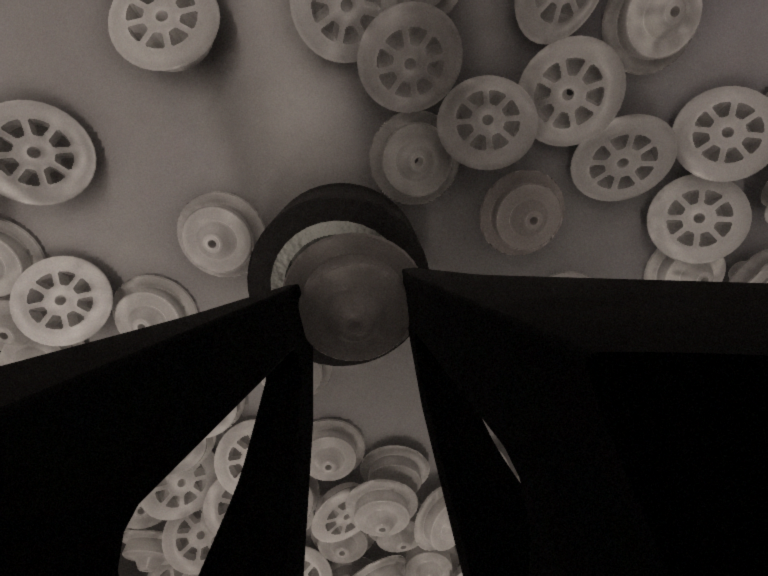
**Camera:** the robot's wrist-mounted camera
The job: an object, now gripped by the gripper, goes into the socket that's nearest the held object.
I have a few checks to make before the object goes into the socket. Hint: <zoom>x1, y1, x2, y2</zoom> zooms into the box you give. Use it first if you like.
<zoom>200, 120, 510, 430</zoom>
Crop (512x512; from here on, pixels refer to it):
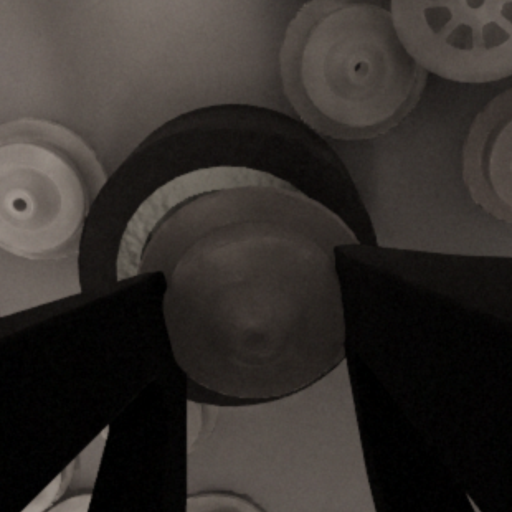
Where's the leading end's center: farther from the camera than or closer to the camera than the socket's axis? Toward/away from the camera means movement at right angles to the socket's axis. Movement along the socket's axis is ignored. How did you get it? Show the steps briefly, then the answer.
Leading end at (255, 293), socket at (230, 277)
Gap along the axis ≈ 33.9 mm
Pushed straight in, it lands at (258, 215)
Its miss has a component of 64.3 px closer to the camera
Scale that way ≈ 5.61 px/mm
Offset = 64.3 / 5.61 = 11.5 mm
Answer: Closer
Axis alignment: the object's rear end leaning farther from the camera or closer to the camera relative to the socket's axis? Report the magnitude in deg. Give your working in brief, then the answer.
If it were straight, the object would be seen about 22° from end-on
It's seen about 28° from end-on
Its rear end leans 28 - 22 = 6° farther from the camera, so its leading end points closer to the camera
Answer: 6° farther
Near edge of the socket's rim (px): (238, 189)
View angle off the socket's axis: 21°
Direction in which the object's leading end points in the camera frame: [-0.07, -0.45, 0.89]
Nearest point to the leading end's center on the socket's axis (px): (217, 373)
